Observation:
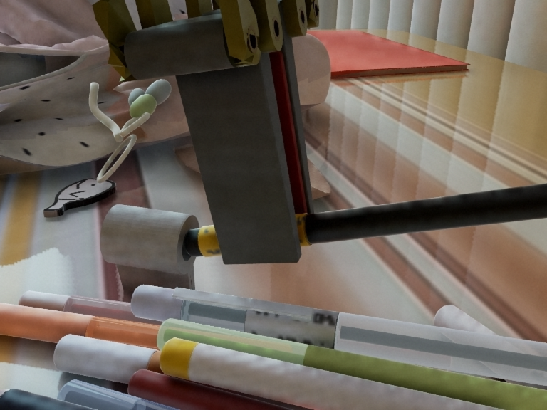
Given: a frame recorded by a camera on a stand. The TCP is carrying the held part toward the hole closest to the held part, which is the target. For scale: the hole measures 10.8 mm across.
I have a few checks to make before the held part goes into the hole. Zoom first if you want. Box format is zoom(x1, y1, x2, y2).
zoom(130, 210, 230, 310)
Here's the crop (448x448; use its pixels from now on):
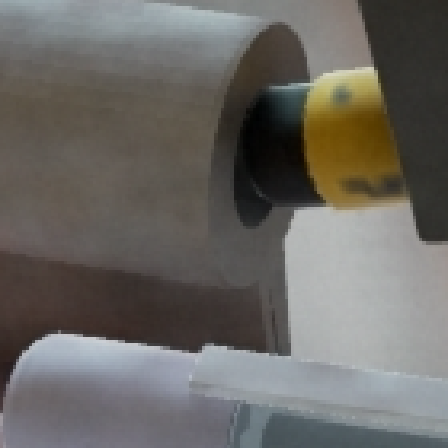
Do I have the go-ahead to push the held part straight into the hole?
Not yet. Swing the held part's back end 14 degrees toward the bottom of the picture and 8 degrees further from the camera, pivoting on its leading end. Move the held part 2.9 mm further from the camera. Then guide it straight in.
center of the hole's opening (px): (262, 155)
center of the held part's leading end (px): (266, 150)
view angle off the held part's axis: 62 degrees
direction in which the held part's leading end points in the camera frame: [-0.94, 0.13, 0.33]
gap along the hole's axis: 1.3 mm
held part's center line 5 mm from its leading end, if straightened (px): (331, 160)
